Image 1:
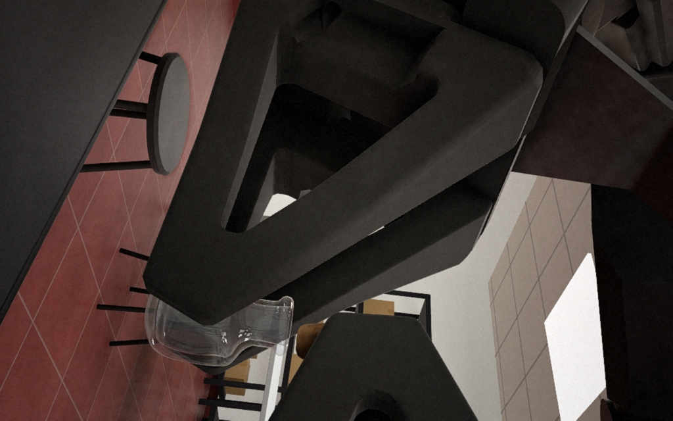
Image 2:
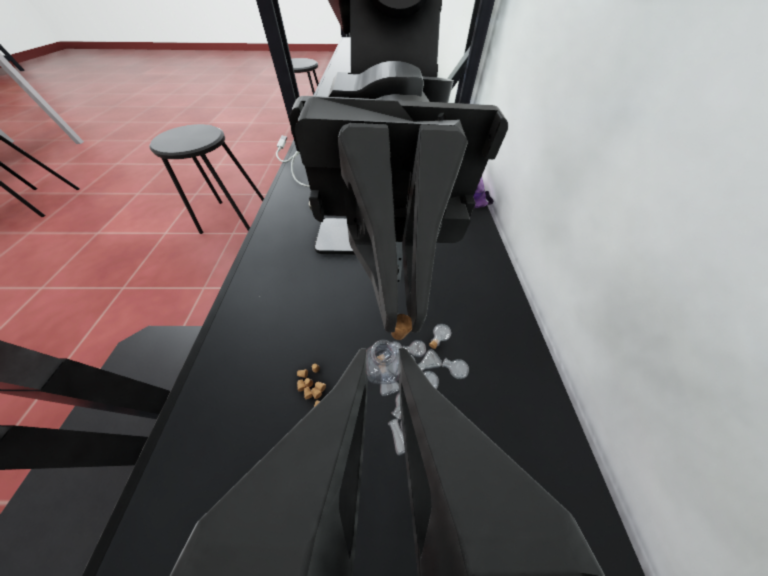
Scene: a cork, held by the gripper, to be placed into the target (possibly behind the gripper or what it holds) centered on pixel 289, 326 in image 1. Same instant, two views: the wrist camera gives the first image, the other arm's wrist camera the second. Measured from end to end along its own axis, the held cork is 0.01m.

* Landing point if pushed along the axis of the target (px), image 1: (285, 339)
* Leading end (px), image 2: (397, 335)
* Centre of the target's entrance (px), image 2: (383, 351)
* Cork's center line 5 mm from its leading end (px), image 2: (400, 328)
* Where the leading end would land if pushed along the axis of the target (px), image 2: (397, 337)
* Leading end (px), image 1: (297, 340)
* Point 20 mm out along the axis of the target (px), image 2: (383, 328)
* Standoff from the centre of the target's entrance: 2 mm

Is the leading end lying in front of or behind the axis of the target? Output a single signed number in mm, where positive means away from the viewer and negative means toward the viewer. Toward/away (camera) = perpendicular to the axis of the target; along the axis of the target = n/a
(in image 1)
-8

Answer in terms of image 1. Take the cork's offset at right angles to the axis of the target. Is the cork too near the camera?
Yes
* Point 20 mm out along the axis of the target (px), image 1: (400, 339)

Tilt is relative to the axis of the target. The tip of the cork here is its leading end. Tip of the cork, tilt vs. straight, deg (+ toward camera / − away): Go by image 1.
-14.0°

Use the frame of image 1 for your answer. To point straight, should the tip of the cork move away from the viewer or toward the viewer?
toward

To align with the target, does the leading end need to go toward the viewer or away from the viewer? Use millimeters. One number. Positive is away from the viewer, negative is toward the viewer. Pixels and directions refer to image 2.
-6
